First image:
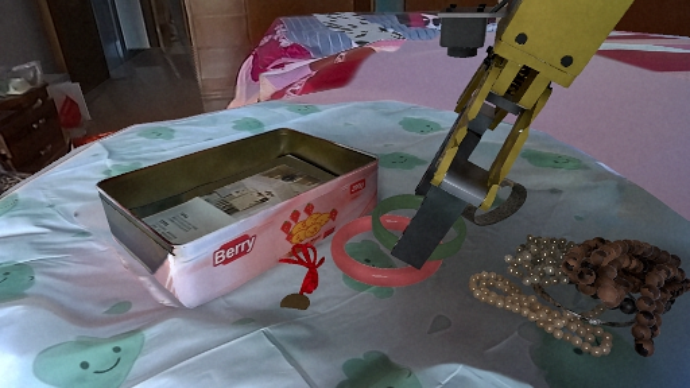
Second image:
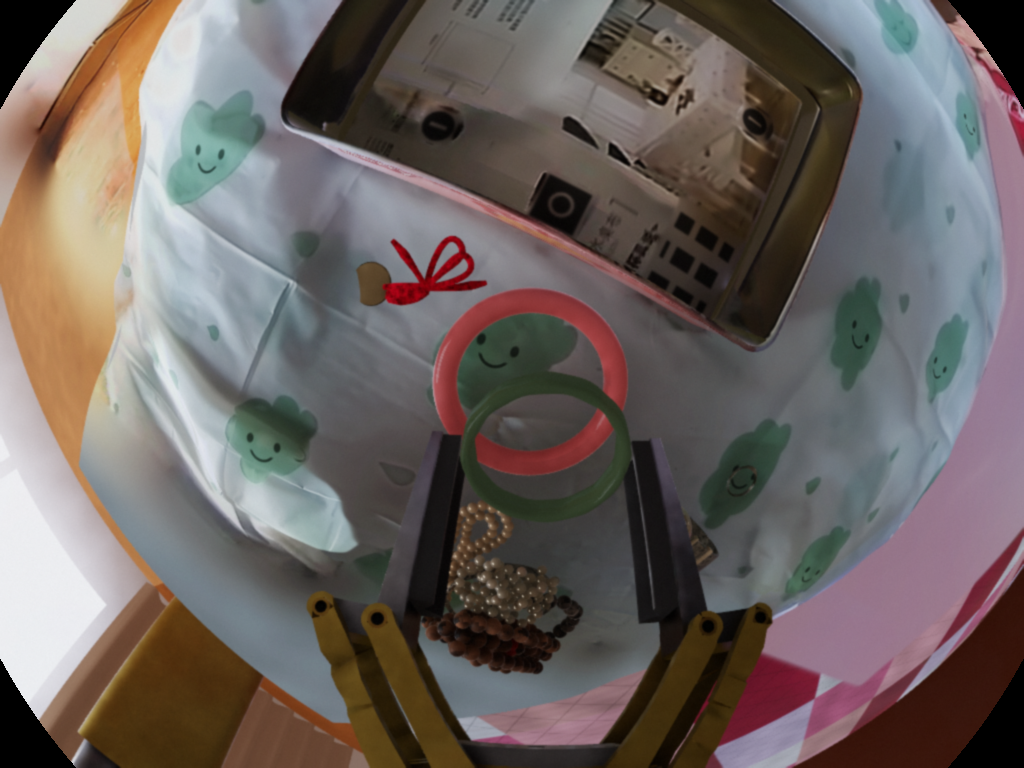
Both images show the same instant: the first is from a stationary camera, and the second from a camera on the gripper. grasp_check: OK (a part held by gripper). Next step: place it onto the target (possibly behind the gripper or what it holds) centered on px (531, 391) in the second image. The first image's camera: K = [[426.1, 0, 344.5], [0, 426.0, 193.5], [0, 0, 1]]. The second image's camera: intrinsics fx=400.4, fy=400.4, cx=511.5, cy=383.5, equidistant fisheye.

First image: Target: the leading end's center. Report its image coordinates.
[416, 232]
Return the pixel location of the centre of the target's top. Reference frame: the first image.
[386, 240]
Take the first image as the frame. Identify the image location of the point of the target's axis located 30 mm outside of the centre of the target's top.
[387, 205]
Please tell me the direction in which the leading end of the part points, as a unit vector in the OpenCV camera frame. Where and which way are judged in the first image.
[-0.09, 0.85, 0.52]
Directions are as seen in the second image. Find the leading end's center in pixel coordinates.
[545, 445]
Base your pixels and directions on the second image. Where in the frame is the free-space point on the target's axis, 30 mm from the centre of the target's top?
[535, 419]
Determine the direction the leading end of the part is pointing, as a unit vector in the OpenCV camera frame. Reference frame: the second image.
[0.04, -0.42, 0.91]
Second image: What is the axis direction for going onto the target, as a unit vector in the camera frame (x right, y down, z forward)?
[0.00, -0.31, 0.95]
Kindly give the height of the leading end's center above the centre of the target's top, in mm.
7.4
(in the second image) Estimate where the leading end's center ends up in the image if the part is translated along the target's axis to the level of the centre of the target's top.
[544, 437]
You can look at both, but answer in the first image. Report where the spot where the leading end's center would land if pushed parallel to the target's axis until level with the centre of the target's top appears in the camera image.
[416, 240]
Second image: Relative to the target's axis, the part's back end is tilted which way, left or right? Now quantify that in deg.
3° left
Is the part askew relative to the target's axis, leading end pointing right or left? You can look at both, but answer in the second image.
right
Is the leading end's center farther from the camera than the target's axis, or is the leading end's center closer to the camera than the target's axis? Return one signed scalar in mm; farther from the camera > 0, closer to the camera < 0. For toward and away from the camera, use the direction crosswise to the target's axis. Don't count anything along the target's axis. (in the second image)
21.9
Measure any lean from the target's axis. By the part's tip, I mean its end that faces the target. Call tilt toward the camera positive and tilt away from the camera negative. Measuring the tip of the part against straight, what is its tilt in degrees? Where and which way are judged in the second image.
+7°
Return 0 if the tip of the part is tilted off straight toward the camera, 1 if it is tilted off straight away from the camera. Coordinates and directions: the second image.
0
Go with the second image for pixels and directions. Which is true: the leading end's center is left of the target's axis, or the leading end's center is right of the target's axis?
right
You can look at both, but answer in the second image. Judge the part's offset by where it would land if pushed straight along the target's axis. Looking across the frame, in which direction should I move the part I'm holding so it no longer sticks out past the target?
To the left.
